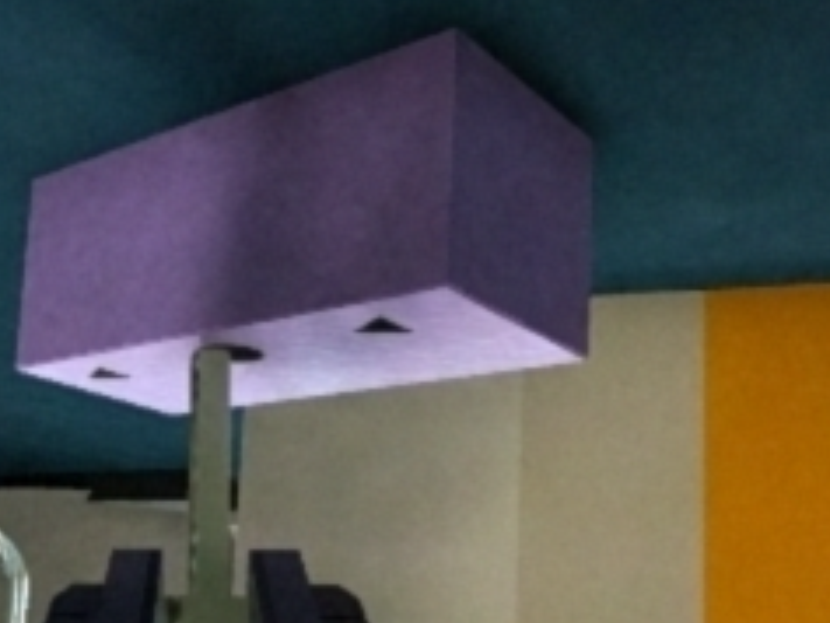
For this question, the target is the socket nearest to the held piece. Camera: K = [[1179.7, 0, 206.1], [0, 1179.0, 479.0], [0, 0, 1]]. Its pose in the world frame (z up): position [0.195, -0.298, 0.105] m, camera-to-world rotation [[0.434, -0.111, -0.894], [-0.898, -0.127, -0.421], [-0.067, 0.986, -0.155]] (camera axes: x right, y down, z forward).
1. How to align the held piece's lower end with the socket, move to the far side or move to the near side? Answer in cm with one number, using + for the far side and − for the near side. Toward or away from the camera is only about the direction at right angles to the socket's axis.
0.28
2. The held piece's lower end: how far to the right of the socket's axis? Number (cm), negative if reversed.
-0.28
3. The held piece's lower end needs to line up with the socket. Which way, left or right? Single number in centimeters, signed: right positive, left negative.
0.28
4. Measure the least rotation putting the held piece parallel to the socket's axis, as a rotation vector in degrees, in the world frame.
[-2, -3, 0]
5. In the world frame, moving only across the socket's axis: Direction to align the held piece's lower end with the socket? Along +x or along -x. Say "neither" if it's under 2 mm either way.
neither
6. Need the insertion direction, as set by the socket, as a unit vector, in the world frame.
[0.00, 0.00, -1.00]
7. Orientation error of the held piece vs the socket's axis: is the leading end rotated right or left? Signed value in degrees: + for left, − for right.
3
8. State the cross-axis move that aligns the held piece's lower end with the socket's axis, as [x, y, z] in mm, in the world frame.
[-1.3, -3.8, 0.0]
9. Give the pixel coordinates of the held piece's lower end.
(210,353)
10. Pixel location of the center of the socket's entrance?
(230,353)
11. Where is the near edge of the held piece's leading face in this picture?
(210,347)
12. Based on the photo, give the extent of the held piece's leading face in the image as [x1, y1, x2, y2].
[190, 347, 230, 359]
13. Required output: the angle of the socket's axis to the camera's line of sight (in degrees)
75°
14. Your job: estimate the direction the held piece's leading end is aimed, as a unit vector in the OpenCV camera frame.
[0.01, -0.98, 0.19]
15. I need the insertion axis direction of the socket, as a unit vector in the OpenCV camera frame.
[0.07, -0.99, 0.16]
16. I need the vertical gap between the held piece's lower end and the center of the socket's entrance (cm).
0.09 cm
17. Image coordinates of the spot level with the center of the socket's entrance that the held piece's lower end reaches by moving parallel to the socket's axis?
(211,347)
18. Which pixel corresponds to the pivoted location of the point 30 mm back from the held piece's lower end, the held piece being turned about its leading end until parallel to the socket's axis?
(196,567)
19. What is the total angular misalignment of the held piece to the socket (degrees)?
4°
